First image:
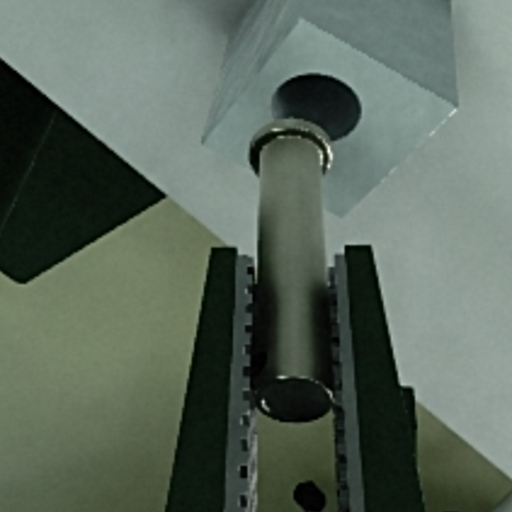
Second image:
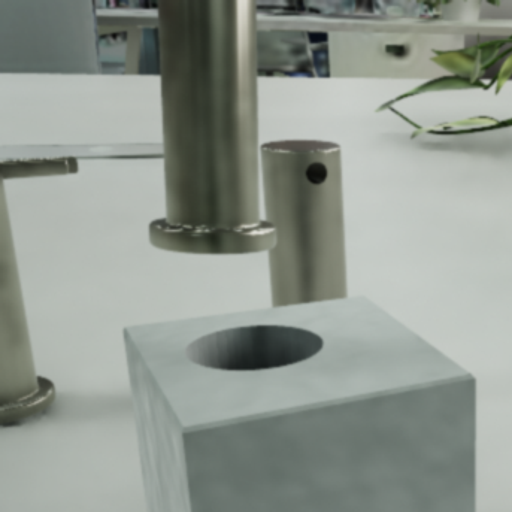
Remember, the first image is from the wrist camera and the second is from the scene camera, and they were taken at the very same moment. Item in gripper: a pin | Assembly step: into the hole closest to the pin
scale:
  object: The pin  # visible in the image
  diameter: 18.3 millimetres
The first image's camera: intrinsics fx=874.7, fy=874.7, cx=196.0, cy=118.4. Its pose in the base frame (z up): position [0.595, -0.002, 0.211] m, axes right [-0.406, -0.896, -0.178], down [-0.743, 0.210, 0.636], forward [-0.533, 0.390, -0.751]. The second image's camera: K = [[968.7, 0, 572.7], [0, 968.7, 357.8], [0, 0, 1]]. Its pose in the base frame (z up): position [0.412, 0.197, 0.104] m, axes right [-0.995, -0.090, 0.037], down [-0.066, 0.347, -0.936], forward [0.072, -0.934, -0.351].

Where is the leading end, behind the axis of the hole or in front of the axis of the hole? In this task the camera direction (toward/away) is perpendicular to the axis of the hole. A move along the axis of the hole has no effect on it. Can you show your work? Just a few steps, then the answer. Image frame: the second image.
The second image: leading end at [214, 245], hole at [255, 346]
The first image: leading end at [290, 149], hole at [315, 109]
Let g be the gap along the axis, d the offset away from the second image's camera, and s the offset to the right in the second image
s ≈ -4.8 mm
In the second image it looks 15.9 mm out along the axis: 0.94 g + 0.33 d + 0.01 s = 15.9
In the first image it looks 9.4 mm out along the axis: 0.63 g - 0.59 d + 0.51 s = 9.4
Solving: g = 17.5 mm, d = -1.4 mm
=> in front
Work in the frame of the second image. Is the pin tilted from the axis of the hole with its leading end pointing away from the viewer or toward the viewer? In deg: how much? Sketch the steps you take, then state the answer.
If it were straight, the pin would be seen about 76° from end-on
It's seen about 81° from end-on
Its tail end leans 81 - 76 = 5° away from the viewer, so its leading end points toward the viewer
=> toward, 5°
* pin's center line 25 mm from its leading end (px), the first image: [291, 230]
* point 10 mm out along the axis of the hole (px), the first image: [312, 136]
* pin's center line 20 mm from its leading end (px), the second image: [210, 111]
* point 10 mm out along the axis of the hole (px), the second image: [250, 287]
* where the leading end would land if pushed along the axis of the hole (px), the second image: [224, 351]
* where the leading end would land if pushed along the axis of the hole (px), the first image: [297, 100]
